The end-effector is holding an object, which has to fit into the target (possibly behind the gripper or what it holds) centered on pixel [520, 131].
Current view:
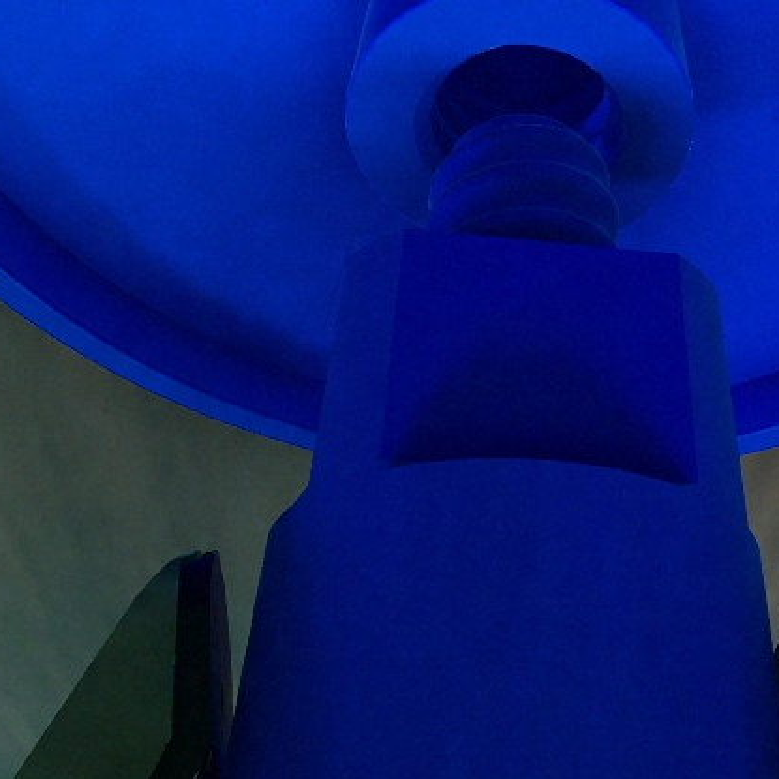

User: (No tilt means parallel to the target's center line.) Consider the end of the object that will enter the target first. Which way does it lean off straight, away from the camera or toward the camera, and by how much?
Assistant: Toward the camera, 7°
